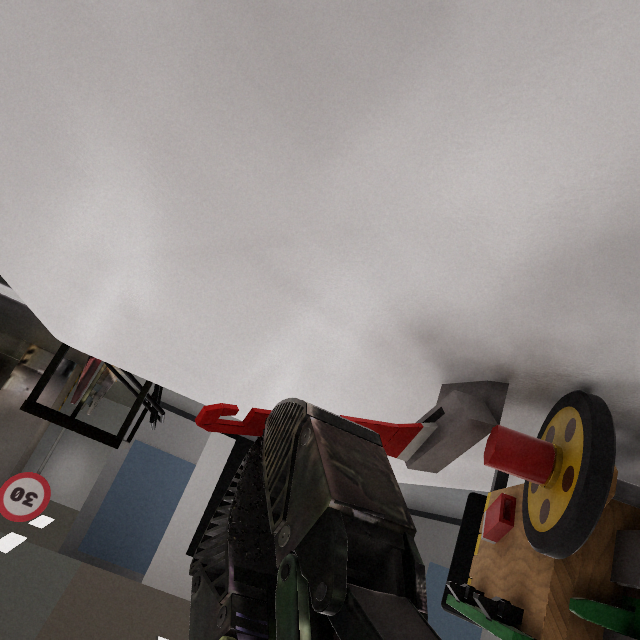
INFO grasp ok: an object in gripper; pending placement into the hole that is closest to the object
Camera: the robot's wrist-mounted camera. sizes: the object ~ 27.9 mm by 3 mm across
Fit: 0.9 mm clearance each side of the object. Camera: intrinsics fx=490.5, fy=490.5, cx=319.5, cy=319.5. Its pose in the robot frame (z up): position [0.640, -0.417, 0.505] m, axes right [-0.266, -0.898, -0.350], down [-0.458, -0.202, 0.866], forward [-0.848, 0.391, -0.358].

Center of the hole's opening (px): (424, 425)
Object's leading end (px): (420, 442)
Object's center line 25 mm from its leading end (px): (393, 439)
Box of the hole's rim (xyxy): [405, 406, 445, 444]
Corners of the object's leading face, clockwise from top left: (435, 422), (438, 426), (406, 462), (403, 457)
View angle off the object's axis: 33°
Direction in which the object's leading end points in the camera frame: [0.69, 0.24, 0.68]
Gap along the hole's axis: 1.0 mm
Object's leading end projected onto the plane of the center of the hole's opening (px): (421, 442)
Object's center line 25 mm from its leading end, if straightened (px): (389, 435)
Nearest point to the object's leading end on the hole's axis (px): (423, 425)
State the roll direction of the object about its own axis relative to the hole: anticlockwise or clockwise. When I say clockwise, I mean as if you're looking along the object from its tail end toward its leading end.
Anticlockwise
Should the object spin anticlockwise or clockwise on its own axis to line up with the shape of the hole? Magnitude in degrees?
11° clockwise
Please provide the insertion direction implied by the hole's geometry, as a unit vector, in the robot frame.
[-0.82, -0.53, -0.23]
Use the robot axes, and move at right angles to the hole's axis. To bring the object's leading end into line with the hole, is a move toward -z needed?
Yes
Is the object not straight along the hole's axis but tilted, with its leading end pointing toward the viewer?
No
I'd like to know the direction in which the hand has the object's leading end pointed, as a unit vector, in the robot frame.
[-0.87, -0.41, -0.28]
